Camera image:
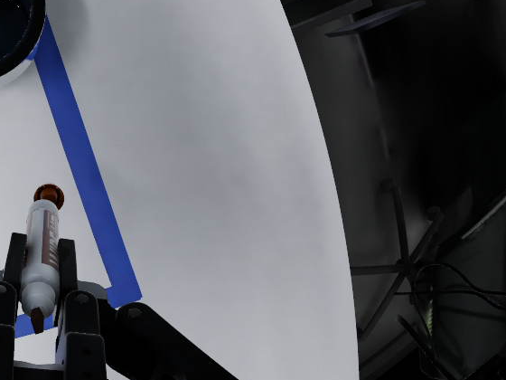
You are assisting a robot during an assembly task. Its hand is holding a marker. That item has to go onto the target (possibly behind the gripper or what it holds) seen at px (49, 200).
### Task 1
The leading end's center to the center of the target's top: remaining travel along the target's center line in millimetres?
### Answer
Hard to tell from nearly end-on: about 0 to 16 mm. A side view would settle it.

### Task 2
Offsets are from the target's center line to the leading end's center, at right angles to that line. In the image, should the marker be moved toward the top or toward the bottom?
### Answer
Top

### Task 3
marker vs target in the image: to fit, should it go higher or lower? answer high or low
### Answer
high

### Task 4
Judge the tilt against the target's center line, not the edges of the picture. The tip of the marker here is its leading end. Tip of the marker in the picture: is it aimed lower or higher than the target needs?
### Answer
higher

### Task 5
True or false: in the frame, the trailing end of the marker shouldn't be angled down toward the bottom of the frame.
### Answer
True
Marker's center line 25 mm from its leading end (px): (42, 229)
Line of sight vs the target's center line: 11 degrees
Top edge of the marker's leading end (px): (43, 199)

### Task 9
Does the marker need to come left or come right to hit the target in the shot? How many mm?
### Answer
Right, 3.6 mm

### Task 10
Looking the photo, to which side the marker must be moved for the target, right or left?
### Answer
Right
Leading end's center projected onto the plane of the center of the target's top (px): (43, 211)
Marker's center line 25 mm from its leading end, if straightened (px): (43, 223)
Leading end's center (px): (43, 213)

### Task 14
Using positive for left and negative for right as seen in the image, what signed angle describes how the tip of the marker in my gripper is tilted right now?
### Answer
-2°
